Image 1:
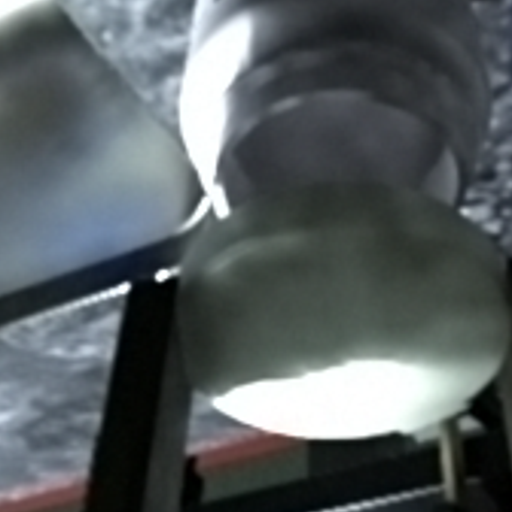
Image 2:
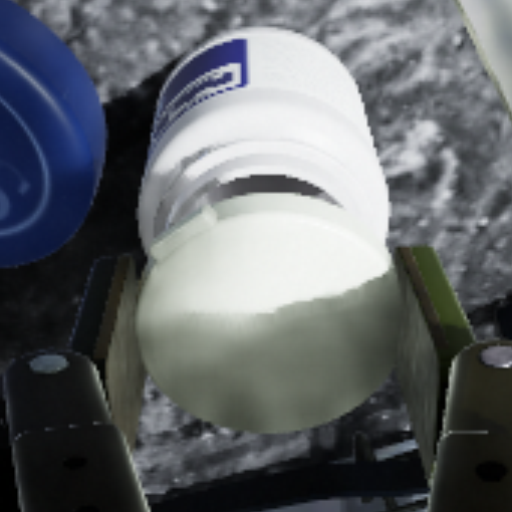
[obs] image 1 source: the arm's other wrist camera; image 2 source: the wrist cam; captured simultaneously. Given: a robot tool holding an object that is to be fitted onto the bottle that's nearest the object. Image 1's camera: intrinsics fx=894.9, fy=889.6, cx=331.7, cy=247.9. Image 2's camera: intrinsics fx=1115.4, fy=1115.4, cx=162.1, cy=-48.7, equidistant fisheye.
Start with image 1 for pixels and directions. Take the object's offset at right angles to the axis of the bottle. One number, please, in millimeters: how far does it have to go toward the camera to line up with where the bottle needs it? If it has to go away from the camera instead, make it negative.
+2 mm
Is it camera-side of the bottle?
No.
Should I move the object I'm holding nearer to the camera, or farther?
I should move it nearer.
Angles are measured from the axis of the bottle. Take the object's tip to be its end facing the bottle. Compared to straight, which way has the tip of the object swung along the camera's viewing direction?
Away from the camera
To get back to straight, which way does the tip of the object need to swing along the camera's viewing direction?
Toward the camera
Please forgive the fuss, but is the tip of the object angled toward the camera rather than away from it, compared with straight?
No
